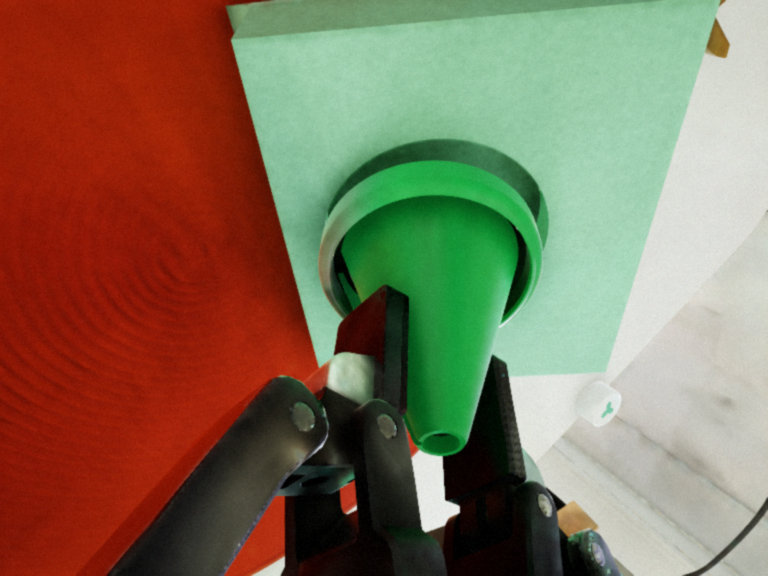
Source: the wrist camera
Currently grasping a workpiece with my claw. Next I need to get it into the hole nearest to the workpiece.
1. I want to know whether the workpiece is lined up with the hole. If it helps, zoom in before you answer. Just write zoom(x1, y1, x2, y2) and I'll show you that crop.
zoom(180, 70, 630, 520)
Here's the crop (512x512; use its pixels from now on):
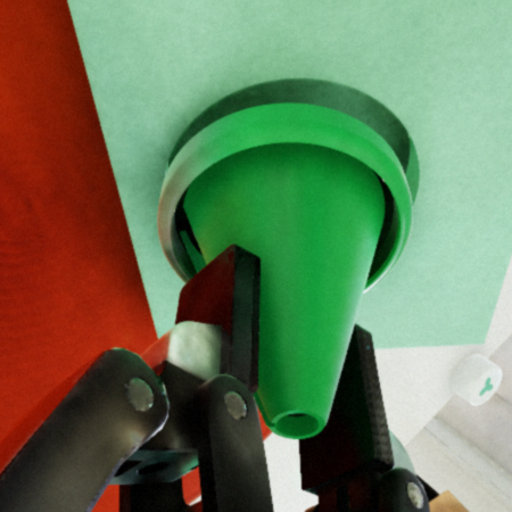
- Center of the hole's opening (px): (290, 193)
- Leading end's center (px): (282, 211)
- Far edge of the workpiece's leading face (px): (290, 294)
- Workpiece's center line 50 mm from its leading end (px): (292, 350)
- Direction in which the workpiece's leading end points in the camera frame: [0.02, -0.68, 0.73]
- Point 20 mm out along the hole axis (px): (295, 240)
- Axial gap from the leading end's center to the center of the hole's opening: 4.3 mm
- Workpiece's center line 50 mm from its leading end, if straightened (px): (294, 351)
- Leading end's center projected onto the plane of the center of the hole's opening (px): (281, 201)
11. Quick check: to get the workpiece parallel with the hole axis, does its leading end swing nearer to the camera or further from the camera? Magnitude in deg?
Nearer, 1°
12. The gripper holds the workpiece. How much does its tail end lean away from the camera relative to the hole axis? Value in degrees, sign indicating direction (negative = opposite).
-1
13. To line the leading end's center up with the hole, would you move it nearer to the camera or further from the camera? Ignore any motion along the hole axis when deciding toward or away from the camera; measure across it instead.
Nearer
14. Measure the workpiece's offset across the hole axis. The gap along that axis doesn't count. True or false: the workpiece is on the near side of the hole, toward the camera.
False
